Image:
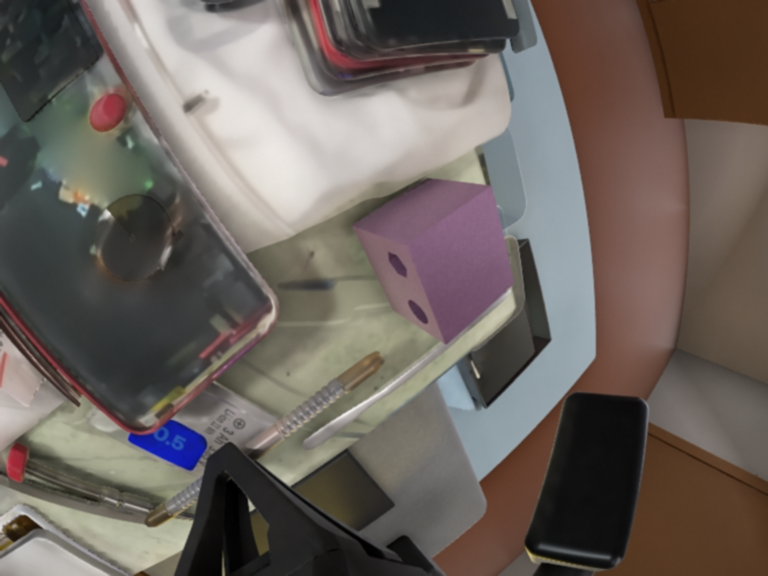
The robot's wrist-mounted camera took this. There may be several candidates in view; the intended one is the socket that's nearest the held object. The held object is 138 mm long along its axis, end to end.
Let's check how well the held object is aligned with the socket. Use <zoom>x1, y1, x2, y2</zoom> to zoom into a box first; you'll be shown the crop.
<zoom>330, 260, 470, 400</zoom>
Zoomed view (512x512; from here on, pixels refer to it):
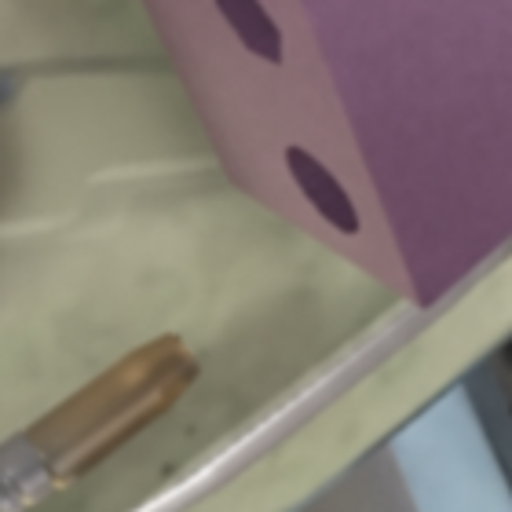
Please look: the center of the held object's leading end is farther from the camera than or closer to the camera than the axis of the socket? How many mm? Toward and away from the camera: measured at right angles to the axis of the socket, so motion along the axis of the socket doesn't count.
4 mm farther
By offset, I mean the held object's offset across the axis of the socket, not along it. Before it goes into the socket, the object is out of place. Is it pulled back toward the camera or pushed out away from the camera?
Pushed out
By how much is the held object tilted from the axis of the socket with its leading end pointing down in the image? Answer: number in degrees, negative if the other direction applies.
0
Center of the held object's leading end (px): (187,349)
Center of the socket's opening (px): (321,190)
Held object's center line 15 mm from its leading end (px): (79,434)
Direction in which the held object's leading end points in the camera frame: [0.78, -0.59, 0.22]
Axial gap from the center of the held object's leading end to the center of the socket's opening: 22 mm
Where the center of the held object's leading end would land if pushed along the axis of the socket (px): (338,228)
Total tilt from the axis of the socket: 4 deg
